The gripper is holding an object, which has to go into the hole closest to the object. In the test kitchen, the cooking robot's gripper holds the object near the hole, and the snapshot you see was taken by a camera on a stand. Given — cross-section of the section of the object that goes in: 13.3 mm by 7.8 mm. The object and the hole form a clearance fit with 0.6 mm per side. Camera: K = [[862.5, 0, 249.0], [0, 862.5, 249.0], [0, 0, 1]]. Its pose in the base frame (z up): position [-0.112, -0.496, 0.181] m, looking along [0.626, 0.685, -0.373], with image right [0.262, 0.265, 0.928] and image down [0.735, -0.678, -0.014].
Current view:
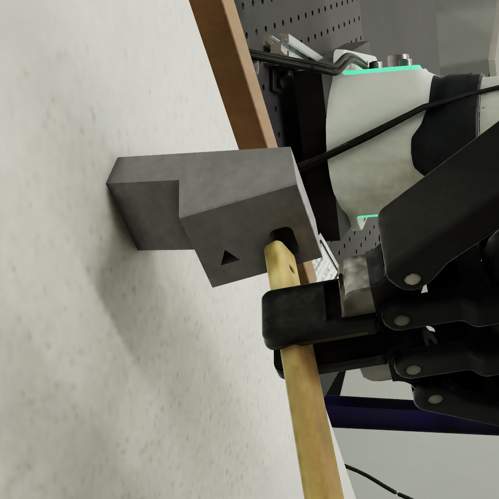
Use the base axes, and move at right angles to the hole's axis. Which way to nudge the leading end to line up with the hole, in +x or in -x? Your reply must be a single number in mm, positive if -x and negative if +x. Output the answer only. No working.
1
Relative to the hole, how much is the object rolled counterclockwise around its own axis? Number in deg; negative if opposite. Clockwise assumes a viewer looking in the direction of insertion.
15.9
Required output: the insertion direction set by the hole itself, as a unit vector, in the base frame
[0.00, 0.94, -0.33]
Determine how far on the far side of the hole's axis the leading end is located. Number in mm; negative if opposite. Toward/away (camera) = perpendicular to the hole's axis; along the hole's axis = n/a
2
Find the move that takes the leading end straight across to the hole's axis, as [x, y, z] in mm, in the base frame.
[-1.3, 0.9, 2.6]
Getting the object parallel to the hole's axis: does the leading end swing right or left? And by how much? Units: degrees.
1.9° right
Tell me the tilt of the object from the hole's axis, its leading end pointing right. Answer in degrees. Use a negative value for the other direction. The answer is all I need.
-1.9
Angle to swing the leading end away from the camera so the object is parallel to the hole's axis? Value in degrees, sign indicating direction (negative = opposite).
3.0
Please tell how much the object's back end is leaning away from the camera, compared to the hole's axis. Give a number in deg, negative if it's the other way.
3.0
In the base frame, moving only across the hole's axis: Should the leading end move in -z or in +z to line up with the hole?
+z
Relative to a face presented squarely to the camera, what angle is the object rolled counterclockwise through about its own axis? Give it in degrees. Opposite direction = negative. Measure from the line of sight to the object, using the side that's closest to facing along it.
24.3
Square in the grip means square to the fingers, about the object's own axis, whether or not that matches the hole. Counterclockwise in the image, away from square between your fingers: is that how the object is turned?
Yes
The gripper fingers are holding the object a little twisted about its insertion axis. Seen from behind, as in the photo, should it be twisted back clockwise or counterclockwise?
Clockwise
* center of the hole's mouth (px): (284, 242)
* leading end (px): (278, 250)
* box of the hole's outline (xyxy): [269, 226, 299, 258]
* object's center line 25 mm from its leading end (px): (287, 297)
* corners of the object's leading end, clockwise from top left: (261, 245), (278, 236), (295, 255), (279, 263)
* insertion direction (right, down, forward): [-0.06, -0.64, 0.77]
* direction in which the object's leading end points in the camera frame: [-0.10, -0.67, 0.74]
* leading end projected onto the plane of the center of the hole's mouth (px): (278, 247)
